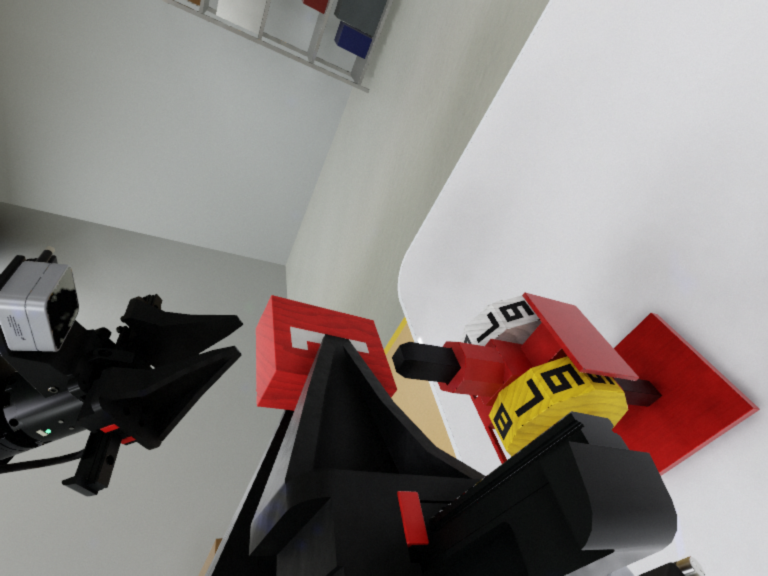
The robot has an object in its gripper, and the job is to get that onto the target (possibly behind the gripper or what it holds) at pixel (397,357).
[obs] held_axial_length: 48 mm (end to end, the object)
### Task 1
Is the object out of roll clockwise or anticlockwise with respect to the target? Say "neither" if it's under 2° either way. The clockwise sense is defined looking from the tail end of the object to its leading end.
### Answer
Anticlockwise
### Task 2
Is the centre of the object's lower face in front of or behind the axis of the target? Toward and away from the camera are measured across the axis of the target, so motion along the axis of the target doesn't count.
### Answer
In front
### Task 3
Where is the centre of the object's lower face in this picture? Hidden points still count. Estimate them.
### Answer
(374, 366)
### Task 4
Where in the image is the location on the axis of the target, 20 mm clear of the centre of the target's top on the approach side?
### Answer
(357, 352)
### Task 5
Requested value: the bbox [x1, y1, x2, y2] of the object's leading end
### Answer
[355, 320, 398, 420]
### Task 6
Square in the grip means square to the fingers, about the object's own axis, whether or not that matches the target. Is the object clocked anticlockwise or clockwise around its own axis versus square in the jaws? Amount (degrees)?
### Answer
Anticlockwise, 5°
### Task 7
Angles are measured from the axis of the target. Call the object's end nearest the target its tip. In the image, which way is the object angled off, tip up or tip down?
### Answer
Tip down
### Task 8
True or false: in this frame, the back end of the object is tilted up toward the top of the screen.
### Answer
True
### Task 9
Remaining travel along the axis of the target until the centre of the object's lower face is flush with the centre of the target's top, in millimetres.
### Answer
12 mm
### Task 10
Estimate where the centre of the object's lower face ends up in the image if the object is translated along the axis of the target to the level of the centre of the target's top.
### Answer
(398, 369)
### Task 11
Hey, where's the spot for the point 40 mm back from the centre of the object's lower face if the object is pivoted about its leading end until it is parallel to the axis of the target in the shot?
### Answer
(282, 355)
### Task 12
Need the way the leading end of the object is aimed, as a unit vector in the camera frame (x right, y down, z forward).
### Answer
[0.84, 0.25, 0.48]
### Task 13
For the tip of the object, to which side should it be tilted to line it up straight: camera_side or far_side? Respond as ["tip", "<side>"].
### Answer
["tip", "camera_side"]
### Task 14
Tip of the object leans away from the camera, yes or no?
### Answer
Yes
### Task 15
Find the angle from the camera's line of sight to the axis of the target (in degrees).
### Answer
61°
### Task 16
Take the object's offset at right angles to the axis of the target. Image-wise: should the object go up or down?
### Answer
Up
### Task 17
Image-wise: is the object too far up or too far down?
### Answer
Too far down
